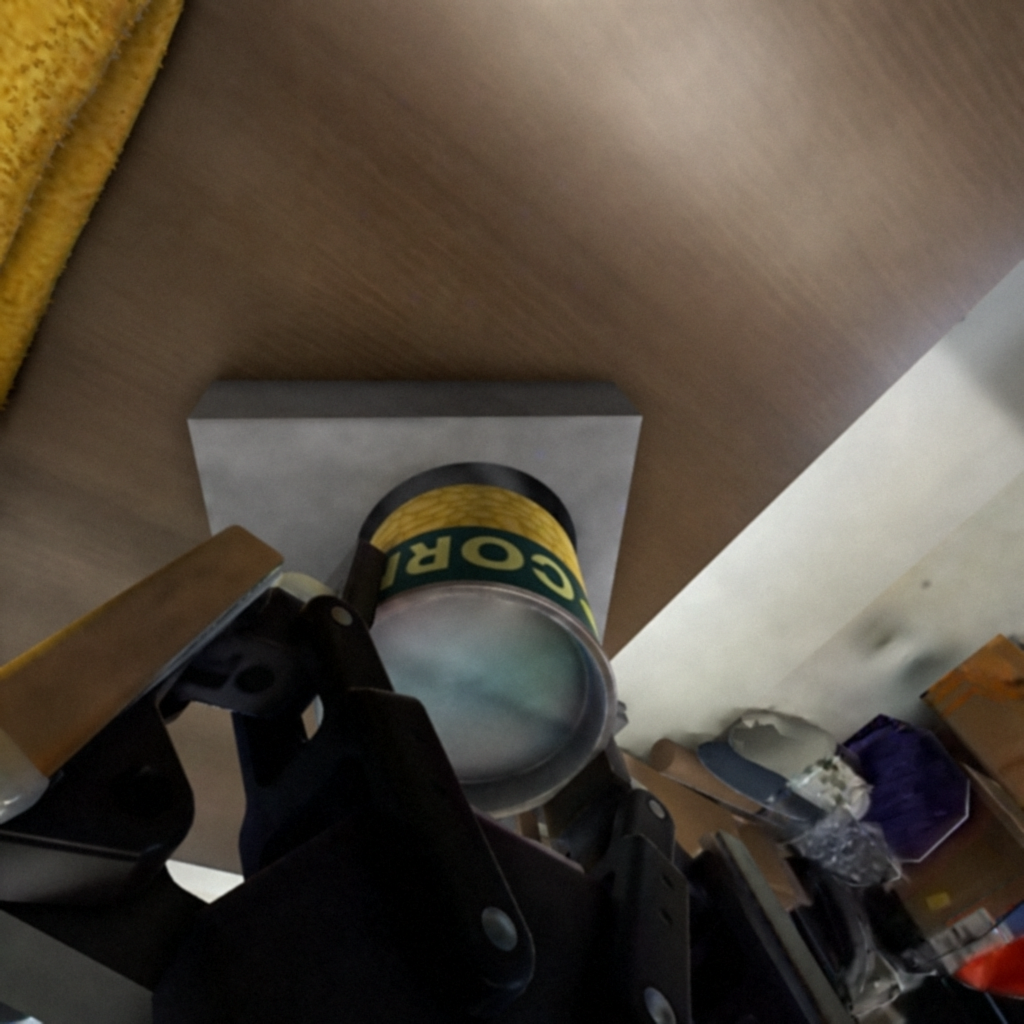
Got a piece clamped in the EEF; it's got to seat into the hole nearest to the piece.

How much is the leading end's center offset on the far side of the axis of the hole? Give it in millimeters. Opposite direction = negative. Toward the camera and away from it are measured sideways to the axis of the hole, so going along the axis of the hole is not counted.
2.9
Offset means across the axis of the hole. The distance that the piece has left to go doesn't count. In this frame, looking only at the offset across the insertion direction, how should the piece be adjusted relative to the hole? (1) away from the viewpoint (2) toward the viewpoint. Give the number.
2
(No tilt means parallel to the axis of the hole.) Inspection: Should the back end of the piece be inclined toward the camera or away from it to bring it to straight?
The back end should be inclined 8° away from the camera.
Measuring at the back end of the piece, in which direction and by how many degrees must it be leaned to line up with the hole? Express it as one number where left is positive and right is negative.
-6°
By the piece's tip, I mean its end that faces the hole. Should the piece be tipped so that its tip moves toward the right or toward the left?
Its tip should move toward the left.
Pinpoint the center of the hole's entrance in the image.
(468, 561)
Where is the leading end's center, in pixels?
(471, 583)
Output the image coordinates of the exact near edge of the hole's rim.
(450, 463)
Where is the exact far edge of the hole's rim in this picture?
(482, 642)
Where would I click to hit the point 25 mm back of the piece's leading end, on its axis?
(469, 632)
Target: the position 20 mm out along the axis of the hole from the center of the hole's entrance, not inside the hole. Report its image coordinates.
(475, 603)
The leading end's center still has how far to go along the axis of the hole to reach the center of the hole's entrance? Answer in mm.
7.1 mm
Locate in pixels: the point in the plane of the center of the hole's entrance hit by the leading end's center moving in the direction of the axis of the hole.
(468, 569)
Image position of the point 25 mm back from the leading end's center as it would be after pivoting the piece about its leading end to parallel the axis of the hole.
(481, 641)
